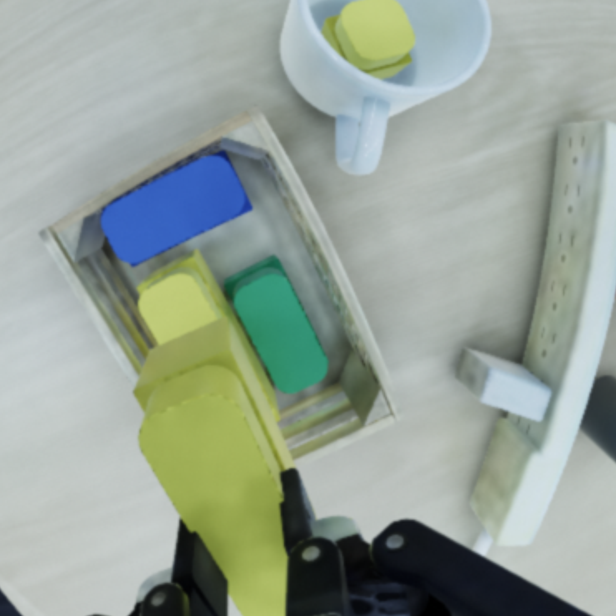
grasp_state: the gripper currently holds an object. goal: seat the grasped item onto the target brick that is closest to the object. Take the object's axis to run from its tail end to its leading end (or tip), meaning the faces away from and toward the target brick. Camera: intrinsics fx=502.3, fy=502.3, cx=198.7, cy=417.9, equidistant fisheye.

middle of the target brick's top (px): (282, 335)
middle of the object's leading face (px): (240, 440)
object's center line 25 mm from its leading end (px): (243, 475)
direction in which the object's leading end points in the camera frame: [0.04, -0.44, 0.90]

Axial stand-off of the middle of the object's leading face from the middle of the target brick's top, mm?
Unclear from this far: about 56 to 81 mm. A closer look would help.
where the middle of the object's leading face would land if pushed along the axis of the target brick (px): (238, 384)
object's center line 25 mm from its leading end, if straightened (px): (241, 474)

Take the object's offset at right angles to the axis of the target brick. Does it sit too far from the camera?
Yes.

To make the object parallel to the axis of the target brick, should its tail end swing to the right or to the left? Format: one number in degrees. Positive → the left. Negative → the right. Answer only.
+1

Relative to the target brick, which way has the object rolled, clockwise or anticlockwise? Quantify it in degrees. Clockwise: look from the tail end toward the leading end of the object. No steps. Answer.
4° clockwise

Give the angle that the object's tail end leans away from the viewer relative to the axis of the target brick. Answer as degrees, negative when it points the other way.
+1

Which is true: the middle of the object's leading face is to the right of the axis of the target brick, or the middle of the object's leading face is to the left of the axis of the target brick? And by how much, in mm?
25.1 mm left

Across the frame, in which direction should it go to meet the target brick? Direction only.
right
